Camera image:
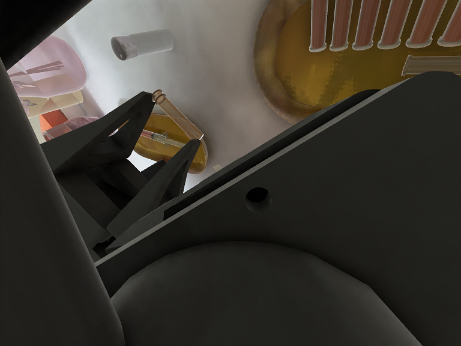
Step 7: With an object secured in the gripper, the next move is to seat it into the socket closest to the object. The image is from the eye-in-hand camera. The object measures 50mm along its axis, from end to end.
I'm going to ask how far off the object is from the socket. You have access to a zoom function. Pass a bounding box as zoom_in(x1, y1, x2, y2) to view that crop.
zoom_in(150, 90, 250, 190)
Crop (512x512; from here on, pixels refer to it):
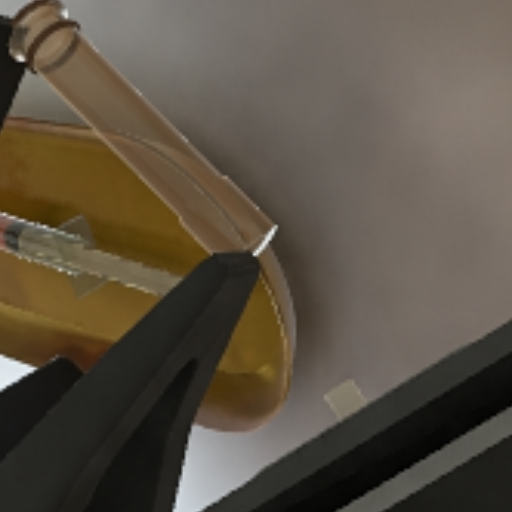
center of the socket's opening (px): (251, 248)
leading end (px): (336, 385)
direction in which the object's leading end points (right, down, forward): [-0.52, -0.85, -0.09]
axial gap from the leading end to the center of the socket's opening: 2.20 cm
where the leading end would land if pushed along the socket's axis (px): (210, 268)
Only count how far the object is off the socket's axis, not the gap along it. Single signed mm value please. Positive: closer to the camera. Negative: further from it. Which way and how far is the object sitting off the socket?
9.9
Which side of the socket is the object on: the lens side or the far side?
the lens side
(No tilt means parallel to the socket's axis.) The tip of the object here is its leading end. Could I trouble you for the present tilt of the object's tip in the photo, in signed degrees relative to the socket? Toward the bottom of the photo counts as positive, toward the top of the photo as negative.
-16°
